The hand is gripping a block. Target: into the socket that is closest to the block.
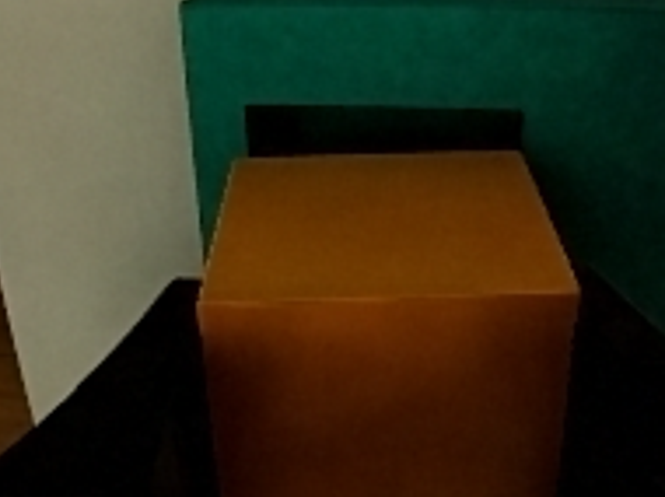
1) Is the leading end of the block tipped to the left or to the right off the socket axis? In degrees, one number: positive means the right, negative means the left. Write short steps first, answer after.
Leading end at (380, 278)
30 mm back along its center line: (387, 399)
If it were straight, that would be at (346, 395)
The difference has a component of 40.4 px to the right
At about 8.3 px/mm, that's 40.4 / 8.3 = 4.9 mm
Its back end leans asin(4.9 / 30) = 9° that way, so its leading end points to the left
So: -9

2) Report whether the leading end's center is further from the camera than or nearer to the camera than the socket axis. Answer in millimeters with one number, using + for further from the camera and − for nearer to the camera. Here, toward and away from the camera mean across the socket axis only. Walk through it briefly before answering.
Leading end at (380, 278), socket at (384, 234)
Gap along the axis ≈ 7.2 mm
Pushed straight in, it lands at (386, 256)
Its miss has a component of 20.7 px further from the camera
Scale that way ≈ 5.83 px/mm
Offset = 20.7 / 5.83 = 3.6 mm
So: 3.6

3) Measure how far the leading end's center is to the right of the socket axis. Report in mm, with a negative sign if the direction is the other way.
1.3

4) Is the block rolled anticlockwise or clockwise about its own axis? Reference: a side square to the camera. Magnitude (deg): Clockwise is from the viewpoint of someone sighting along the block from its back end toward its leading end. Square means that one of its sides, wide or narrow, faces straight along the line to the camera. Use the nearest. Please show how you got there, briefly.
Across its leading end, its midline runs from (244, 282) to (516, 274)
Square to the camera, that would run from (244, 286) to (516, 269)
So it's rolled about 2° clockwise
So: 2° clockwise

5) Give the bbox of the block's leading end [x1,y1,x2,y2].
[233, 148, 522, 392]

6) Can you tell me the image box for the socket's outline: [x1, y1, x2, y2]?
[244, 103, 525, 354]

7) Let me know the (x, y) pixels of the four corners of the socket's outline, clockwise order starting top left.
(244, 103), (525, 110), (513, 354), (263, 340)

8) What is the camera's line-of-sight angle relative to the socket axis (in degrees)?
27

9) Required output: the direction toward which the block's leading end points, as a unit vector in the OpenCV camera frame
[0.01, -0.45, 0.90]

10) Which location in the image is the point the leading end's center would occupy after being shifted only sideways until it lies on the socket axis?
(378, 255)

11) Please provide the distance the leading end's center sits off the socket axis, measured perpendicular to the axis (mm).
3.8
